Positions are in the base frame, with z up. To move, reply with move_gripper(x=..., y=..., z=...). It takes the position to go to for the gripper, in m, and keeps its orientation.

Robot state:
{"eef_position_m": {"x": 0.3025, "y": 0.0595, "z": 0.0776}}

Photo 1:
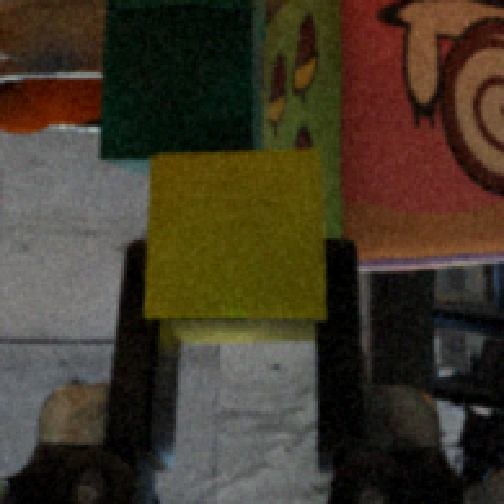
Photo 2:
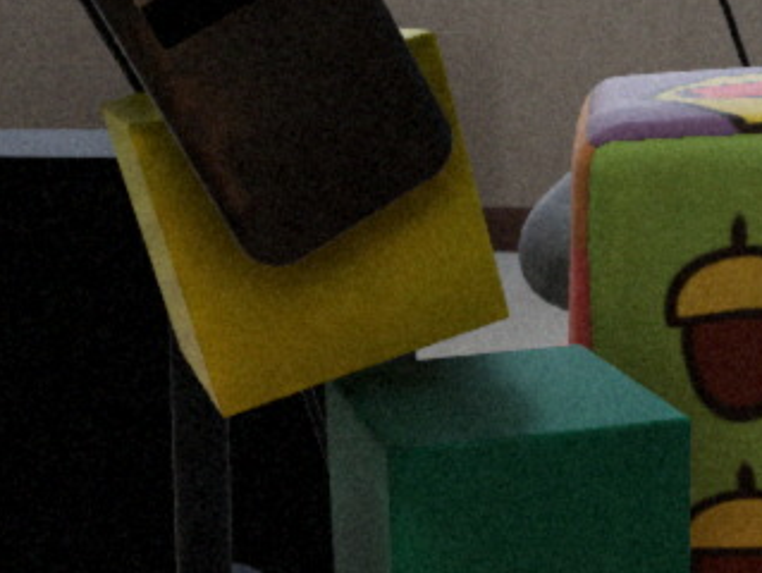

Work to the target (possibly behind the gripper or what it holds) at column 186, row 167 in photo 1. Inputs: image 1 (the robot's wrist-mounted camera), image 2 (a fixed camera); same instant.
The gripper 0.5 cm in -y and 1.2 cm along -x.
move_gripper(x=0.2905, y=0.0545, z=0.0776)
